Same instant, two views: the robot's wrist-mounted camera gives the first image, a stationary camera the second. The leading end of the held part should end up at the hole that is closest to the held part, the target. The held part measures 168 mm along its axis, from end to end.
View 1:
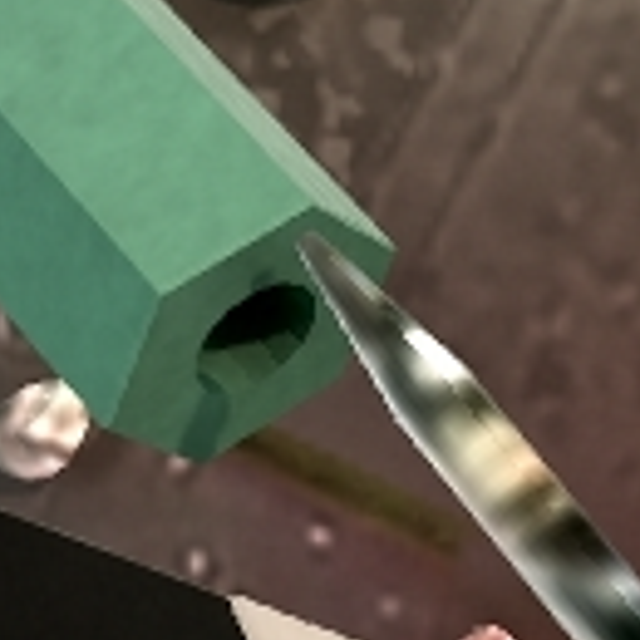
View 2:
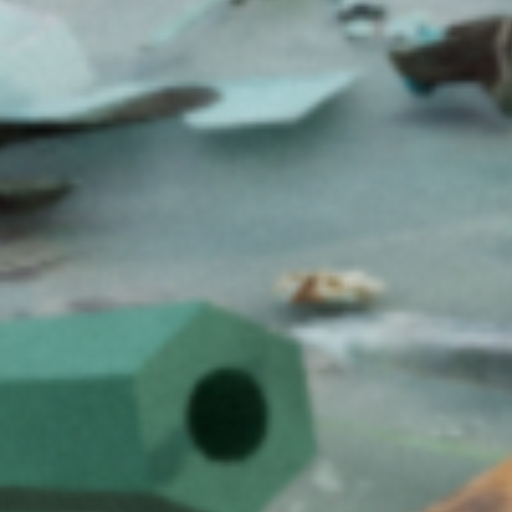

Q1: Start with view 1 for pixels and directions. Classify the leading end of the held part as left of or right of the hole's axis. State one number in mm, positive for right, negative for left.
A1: 6.6
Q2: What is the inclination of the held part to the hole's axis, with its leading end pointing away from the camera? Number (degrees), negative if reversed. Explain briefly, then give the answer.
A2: Leading end at (305, 238)
20 mm back along its center line: (491, 467)
If it were straight, that would be at (495, 443)
The difference has a component of 17.1 px away from the camera
At about 7.52 px/mm, that's 17.1 / 7.52 = 2.3 mm
Its tail end leans asin(2.3 / 20) = 7° that way, so its leading end points towards the camera
Final answer: -7
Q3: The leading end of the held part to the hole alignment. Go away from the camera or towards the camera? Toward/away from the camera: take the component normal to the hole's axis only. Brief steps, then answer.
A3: View 1: leading end at (305, 238), hole at (256, 338)
View 2: leading end at (299, 329), hole at (228, 416)
Let g be the gap along the axis, d the offset away from view 1's camera, and s the offset to the right in view 1
s ≈ 6.6 mm
In view 1 it looks -2.7 mm out along the axis: 0.85 g + 0.53 d - 0.01 s = -2.7
In view 2 it looks -8.4 mm across the axis (down is positive): 1.0 d + 0.04 s = -8.4
Solving: g = 2.3 mm, d = -8.7 mm
Final answer: Away
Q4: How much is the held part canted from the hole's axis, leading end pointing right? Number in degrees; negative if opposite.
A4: 3
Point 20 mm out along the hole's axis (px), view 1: (435, 539)
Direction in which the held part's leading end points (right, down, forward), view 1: [-0.63, -0.69, 0.36]
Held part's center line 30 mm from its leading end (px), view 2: (470, 353)
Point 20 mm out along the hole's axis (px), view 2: (343, 414)
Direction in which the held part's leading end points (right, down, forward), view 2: [-0.50, -0.12, 0.86]
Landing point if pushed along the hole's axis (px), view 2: (286, 330)
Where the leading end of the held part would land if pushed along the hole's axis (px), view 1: (284, 216)
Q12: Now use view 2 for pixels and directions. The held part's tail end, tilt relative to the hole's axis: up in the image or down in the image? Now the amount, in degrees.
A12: Down, 6°
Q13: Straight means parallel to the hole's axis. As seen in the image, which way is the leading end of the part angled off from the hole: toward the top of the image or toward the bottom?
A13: top
